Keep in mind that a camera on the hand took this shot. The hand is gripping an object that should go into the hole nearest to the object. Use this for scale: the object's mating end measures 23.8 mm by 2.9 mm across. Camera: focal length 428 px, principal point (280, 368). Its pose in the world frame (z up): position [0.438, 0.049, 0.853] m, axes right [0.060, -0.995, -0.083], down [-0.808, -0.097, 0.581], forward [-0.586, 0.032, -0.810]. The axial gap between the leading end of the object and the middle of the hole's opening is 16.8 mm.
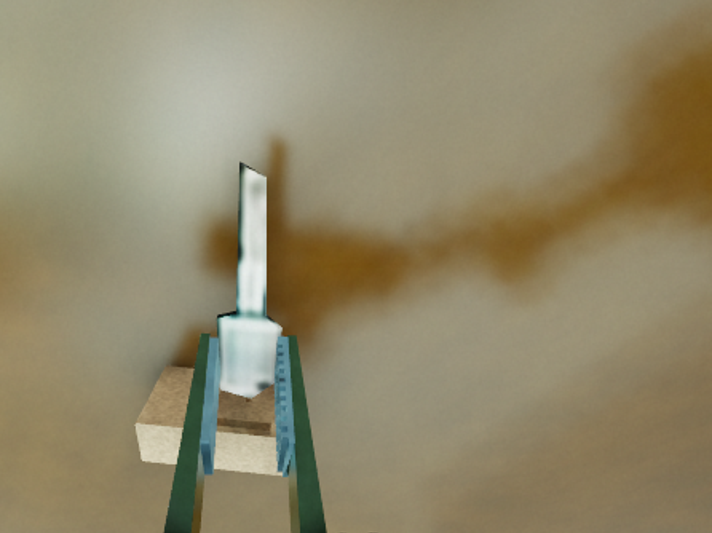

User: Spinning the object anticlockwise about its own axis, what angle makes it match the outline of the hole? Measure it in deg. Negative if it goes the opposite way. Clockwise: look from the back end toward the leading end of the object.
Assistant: -3

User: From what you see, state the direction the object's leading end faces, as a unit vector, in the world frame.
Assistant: [-1.00, 0.00, 0.00]

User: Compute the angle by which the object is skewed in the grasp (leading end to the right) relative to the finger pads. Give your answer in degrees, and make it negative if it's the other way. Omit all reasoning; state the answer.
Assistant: 0

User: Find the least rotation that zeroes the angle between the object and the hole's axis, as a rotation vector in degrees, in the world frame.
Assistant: [0, 0, 0]

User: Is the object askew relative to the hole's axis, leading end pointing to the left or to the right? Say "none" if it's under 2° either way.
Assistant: none

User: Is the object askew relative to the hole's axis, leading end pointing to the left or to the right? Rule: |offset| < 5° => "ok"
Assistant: ok

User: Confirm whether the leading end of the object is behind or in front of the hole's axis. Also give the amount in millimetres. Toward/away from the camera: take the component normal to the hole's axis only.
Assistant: in front, 0.2 mm

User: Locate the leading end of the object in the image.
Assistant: (247, 396)

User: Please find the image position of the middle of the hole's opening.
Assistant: (242, 424)

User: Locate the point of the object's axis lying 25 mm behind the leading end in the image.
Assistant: (247, 347)

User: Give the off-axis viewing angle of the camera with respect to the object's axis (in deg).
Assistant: 50°

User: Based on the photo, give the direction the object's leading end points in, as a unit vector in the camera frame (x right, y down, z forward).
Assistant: [-0.06, 0.81, 0.59]

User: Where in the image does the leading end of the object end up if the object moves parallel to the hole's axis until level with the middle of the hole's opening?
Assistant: (246, 424)

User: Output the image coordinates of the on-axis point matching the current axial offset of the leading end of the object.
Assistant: (242, 395)
